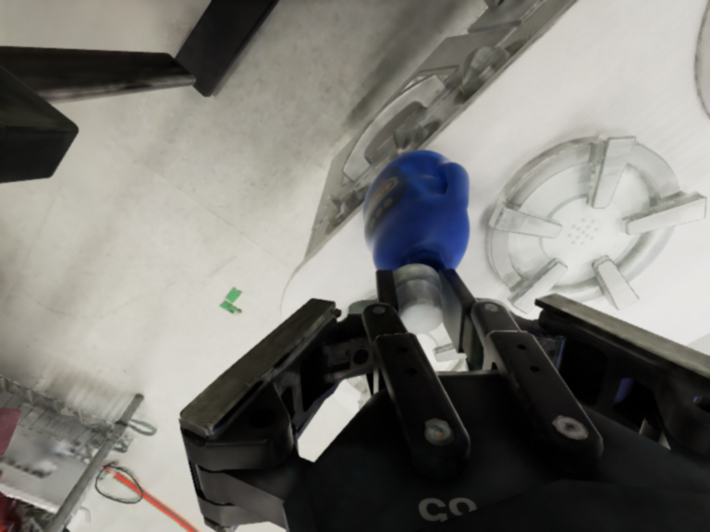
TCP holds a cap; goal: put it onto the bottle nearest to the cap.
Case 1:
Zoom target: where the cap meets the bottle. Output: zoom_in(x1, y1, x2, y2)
zoom_in(350, 210, 490, 350)
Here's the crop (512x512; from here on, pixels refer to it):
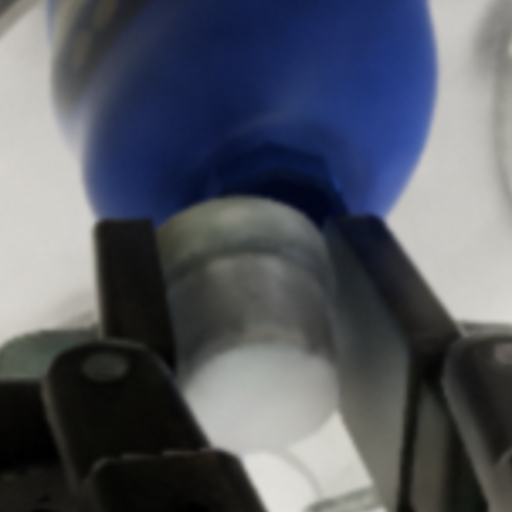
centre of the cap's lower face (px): [230, 269]
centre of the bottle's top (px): [277, 234]
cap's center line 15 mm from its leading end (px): [249, 350]
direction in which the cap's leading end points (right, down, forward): [-0.02, -0.60, 0.80]
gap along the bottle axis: 2 mm
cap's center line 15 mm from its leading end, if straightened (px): [245, 338]
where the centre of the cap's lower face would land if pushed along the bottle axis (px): [228, 259]

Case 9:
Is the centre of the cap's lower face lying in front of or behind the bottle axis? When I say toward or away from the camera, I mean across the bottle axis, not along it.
behind

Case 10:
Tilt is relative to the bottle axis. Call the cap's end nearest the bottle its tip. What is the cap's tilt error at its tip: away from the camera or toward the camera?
The tip is off by 7° toward the camera.

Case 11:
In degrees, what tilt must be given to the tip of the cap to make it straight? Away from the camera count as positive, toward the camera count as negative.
+7°
